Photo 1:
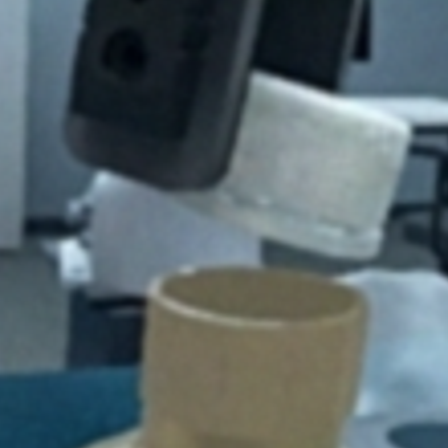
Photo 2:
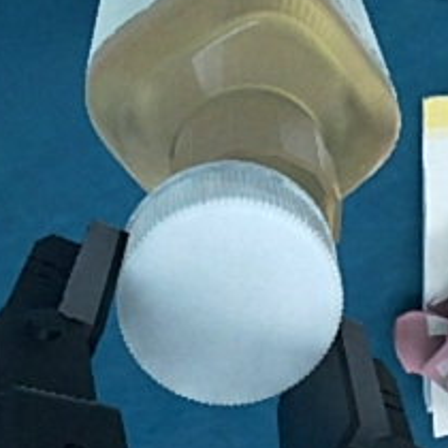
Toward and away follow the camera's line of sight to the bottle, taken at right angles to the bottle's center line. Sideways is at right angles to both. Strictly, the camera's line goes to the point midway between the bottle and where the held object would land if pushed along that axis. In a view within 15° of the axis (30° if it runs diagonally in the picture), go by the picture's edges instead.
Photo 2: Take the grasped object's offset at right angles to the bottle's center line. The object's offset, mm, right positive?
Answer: -5.4 mm
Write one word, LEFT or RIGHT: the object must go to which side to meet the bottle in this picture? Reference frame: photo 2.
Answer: RIGHT
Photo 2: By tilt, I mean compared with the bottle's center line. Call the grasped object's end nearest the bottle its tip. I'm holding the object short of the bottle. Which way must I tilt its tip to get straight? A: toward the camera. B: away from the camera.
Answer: A
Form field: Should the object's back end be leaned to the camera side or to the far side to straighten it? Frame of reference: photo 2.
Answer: The back end should be leaned 15° to the far side.
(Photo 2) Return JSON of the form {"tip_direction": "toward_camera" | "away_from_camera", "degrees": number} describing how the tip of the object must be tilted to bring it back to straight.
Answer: {"tip_direction": "toward_camera", "degrees": 15}
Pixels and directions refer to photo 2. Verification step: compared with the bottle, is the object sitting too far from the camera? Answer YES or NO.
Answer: YES
